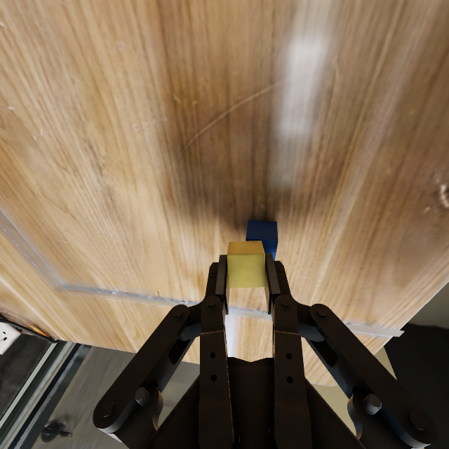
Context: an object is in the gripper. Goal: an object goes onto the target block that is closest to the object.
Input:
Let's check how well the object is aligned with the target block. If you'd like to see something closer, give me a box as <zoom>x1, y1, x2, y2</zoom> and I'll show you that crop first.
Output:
<zoom>200, 180, 320, 300</zoom>
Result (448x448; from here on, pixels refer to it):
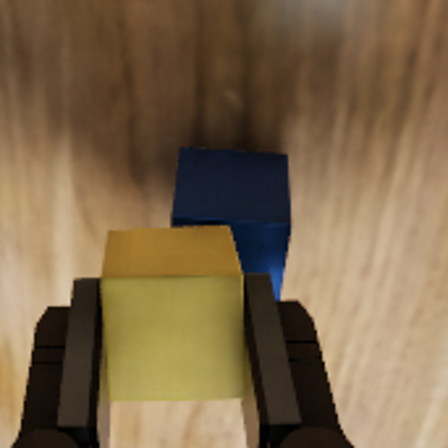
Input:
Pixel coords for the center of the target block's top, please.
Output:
(226, 263)
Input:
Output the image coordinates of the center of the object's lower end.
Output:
(170, 283)
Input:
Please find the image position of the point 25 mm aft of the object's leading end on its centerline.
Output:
(173, 338)
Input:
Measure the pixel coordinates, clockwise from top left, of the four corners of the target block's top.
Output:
(170, 215), (293, 225), (279, 308), (166, 297)
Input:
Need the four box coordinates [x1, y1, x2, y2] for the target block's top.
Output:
[166, 215, 293, 308]
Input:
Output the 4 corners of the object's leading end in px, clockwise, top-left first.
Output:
(106, 228), (229, 224), (232, 335), (113, 338)
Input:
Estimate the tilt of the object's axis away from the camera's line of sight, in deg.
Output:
24 degrees
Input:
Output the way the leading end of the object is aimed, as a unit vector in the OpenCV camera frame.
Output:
[0.07, -0.27, 0.96]
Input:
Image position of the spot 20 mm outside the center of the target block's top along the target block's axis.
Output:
(224, 334)
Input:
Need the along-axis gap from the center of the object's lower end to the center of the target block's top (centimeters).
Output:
0.67 cm
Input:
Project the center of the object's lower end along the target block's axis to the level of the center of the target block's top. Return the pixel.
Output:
(172, 261)
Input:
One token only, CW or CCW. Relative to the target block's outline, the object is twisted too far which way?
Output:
CCW
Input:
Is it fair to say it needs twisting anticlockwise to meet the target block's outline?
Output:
No
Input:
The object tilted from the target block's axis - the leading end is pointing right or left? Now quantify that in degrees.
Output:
Left, 5 degrees
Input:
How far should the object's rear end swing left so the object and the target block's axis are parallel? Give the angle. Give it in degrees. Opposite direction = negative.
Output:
+5
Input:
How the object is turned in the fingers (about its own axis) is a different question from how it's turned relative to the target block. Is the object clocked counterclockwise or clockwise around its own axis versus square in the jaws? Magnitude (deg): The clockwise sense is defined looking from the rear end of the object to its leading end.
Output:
0 degrees
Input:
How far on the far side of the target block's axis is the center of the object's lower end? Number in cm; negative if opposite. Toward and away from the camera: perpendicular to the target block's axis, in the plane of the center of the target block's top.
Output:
+0.06
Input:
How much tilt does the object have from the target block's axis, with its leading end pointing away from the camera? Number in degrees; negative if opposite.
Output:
+23
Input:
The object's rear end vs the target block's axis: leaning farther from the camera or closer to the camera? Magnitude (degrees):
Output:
Closer, 23 degrees
